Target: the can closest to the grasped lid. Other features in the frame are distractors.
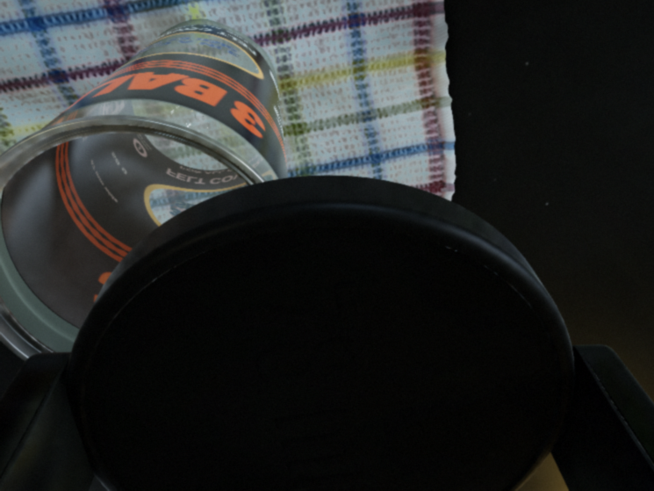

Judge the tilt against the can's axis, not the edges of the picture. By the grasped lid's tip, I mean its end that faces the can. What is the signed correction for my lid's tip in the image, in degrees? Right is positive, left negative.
-3°
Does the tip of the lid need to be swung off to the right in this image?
No.
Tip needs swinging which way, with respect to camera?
Away from the camera.
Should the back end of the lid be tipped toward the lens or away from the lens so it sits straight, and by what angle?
Toward the lens, 3°
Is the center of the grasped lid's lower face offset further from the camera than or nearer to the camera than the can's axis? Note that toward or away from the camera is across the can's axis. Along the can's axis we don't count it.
Nearer
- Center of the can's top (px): (138, 279)
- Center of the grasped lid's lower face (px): (324, 384)
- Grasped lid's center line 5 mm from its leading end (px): (325, 407)
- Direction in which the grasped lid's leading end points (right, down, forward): [-0.06, -0.51, 0.86]
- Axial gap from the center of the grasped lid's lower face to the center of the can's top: 39.8 mm
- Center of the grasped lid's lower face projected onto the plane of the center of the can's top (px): (307, 266)
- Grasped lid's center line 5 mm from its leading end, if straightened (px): (327, 406)
